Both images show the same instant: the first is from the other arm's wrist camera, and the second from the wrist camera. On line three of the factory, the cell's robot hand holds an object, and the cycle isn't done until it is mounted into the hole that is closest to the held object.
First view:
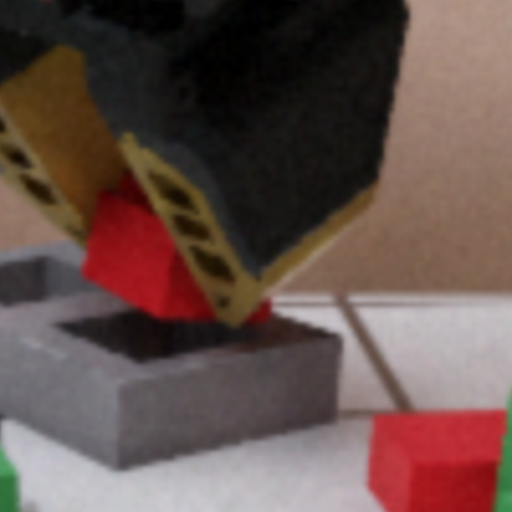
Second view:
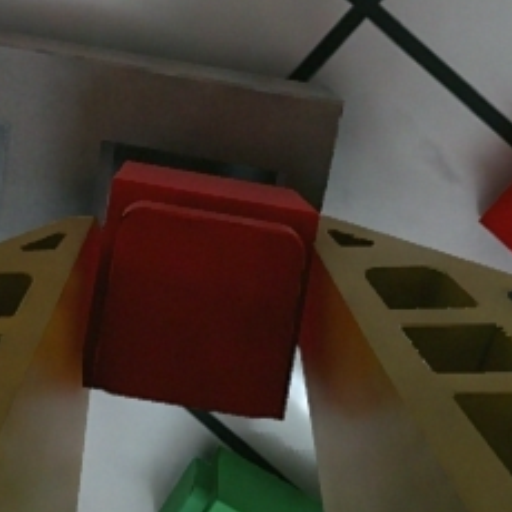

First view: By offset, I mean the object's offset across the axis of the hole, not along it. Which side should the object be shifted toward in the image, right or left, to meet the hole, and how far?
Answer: Left, 3.5 mm
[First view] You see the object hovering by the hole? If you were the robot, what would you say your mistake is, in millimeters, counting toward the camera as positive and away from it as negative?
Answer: +2.3 mm
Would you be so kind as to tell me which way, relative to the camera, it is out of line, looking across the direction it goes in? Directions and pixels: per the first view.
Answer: Toward the camera
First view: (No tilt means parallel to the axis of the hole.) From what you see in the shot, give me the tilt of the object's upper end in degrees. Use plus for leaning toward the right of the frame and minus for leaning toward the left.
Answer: 10°
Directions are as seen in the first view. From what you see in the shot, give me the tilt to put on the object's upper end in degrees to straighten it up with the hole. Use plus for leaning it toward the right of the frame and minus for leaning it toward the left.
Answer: -10°
